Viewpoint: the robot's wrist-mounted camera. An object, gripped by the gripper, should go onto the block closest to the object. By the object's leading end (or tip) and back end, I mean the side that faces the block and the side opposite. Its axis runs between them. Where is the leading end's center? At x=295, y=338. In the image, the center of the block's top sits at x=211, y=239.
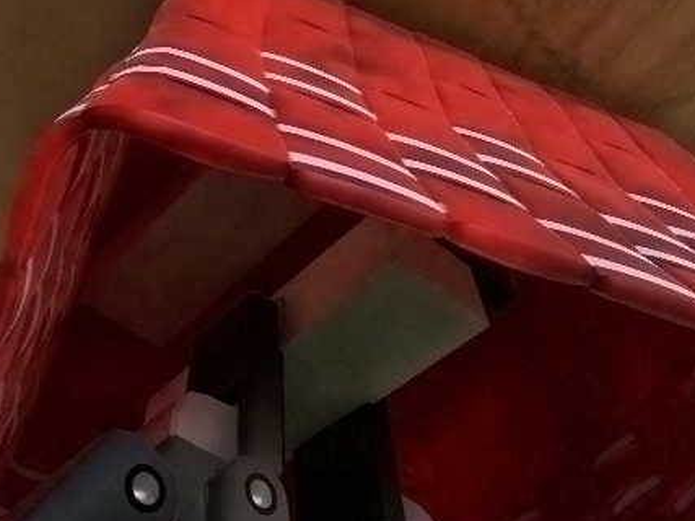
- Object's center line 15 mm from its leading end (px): x=296, y=398
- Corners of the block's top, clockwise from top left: x=278, y=94, x=371, y=166, x=161, y=349, x=75, y=300
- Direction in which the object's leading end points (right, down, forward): [0.03, -0.55, 0.84]
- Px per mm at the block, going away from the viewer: 3.4
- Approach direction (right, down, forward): [0.03, -0.54, 0.84]
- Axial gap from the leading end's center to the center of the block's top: 18 mm
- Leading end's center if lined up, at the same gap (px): x=203, y=296
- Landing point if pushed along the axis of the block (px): x=294, y=278
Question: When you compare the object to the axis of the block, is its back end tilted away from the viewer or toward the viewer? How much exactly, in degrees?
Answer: Away, 1 degree
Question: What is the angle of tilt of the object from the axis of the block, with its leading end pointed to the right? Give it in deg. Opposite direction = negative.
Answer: 0
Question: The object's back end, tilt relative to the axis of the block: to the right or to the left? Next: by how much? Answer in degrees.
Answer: 0 degrees
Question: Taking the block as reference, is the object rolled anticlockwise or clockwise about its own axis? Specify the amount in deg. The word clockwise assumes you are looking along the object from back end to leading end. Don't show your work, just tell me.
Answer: Anticlockwise, 1 degree
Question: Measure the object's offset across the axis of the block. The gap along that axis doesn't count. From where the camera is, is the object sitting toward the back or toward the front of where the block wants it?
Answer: back
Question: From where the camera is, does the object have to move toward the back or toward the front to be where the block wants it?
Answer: front
